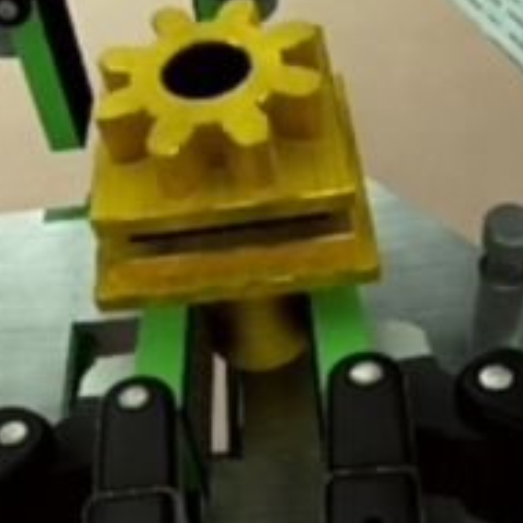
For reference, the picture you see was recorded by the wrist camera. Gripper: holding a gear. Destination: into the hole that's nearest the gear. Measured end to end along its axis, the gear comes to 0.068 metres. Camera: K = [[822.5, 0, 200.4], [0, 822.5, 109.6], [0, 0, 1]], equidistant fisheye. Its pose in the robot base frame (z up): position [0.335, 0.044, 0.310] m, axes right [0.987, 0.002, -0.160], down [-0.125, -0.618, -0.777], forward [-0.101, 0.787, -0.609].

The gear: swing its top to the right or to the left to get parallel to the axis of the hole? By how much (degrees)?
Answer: Right, 1.4°
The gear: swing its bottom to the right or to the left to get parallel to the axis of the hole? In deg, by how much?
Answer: Left, 1.4°
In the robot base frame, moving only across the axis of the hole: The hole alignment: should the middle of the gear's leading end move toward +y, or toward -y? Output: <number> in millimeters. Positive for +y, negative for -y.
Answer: -8.9
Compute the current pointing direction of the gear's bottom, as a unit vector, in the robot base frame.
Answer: [0.00, 0.09, -1.00]
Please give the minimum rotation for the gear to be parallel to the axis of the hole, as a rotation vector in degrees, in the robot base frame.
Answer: [-5, 0, 0]
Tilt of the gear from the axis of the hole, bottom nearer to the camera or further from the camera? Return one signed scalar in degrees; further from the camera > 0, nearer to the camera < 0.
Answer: 5.0
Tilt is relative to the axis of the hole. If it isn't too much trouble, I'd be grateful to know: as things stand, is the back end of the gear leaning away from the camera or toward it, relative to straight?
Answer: Toward
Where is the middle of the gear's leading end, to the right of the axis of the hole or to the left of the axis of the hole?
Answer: Right
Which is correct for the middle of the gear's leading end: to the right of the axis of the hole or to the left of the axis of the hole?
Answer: Right
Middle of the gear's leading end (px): (259, 323)
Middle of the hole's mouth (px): (150, 387)
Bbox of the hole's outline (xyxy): [54, 308, 242, 469]
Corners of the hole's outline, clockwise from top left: (73, 323), (237, 308), (242, 459), (54, 469)
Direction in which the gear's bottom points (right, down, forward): [0.16, 0.72, 0.68]
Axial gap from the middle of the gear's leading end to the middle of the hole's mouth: 6.4 mm
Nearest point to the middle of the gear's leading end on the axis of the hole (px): (143, 370)
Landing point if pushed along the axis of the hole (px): (263, 341)
